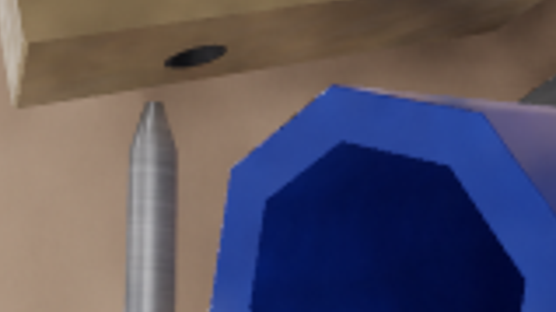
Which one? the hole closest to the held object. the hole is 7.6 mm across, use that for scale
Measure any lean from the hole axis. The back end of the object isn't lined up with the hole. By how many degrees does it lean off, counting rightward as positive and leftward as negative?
-14°
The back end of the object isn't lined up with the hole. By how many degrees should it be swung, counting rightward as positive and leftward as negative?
+14°
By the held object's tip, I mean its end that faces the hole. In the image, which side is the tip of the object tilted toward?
Right
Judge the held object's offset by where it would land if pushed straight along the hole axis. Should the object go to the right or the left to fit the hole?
It should go to the right.
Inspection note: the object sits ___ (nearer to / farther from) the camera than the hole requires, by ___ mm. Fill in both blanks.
Farther from, 7 mm
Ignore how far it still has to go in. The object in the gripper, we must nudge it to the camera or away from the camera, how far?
To the camera, 7 mm.
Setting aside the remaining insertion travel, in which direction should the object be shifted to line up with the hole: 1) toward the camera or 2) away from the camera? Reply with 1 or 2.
1
